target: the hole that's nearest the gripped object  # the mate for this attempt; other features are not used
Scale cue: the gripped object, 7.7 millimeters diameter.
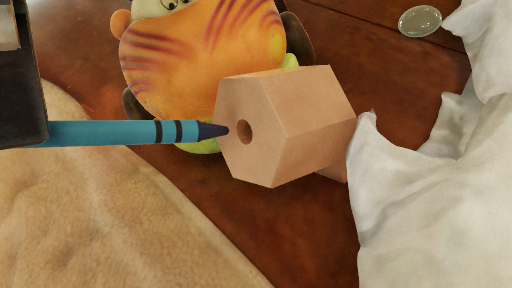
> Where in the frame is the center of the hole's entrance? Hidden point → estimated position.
[244, 132]
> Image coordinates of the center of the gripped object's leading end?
[228, 130]
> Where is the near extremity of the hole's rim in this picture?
[251, 130]
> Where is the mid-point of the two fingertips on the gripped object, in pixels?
[5, 135]
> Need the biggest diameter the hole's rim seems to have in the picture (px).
26 px
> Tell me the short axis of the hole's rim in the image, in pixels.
15 px
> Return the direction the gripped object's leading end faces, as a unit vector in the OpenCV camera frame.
[0.88, -0.03, 0.47]
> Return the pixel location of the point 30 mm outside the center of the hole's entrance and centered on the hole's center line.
[165, 153]
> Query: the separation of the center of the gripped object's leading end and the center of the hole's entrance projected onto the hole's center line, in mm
2 mm
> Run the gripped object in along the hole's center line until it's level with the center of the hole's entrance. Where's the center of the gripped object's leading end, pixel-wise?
[233, 129]
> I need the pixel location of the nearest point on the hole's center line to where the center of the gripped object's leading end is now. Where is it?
[239, 133]
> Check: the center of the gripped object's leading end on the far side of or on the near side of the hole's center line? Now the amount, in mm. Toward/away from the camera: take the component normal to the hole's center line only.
far side, 6 mm
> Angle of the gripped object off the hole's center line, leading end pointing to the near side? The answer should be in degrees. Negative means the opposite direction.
9
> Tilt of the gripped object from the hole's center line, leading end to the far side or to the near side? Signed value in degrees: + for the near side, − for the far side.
9
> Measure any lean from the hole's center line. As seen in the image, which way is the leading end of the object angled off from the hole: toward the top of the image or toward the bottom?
bottom
